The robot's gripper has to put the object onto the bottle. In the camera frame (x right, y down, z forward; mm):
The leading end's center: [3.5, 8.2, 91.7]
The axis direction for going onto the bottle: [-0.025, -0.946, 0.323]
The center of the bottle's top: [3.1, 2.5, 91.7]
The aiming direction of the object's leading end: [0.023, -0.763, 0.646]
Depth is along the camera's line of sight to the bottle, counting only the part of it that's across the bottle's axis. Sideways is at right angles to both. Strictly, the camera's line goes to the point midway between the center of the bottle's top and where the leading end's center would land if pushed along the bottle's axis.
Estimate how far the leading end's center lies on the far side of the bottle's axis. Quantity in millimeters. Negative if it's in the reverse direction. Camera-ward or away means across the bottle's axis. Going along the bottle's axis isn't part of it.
1.8

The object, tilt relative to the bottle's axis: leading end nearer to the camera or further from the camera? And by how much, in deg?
further, 21.5°

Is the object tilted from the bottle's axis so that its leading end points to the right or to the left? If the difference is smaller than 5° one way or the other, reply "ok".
ok
